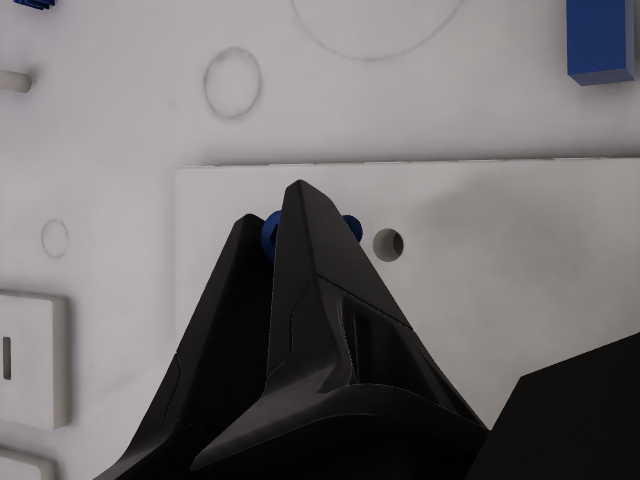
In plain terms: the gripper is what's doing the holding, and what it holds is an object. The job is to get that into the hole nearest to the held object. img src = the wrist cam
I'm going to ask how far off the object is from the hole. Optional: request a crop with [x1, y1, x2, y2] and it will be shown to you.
[310, 160, 440, 290]
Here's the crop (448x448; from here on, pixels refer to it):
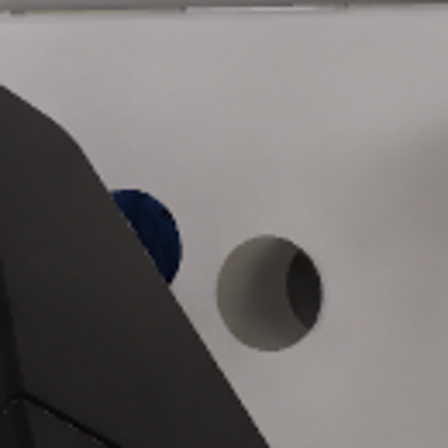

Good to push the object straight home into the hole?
Not yet. Swing the object's rear end 3° toward the camera, pivoting on its leading end. Move the object 4.5 mm down in the image. Then slide it straight in.
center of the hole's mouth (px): (267, 293)
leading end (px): (132, 246)
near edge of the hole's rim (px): (320, 289)
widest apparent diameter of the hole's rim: 114 px
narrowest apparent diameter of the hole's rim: 104 px
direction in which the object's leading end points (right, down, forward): [0.53, -0.07, 0.84]
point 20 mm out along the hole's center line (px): (154, 306)
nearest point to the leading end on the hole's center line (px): (141, 308)
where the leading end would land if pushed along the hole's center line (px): (259, 237)
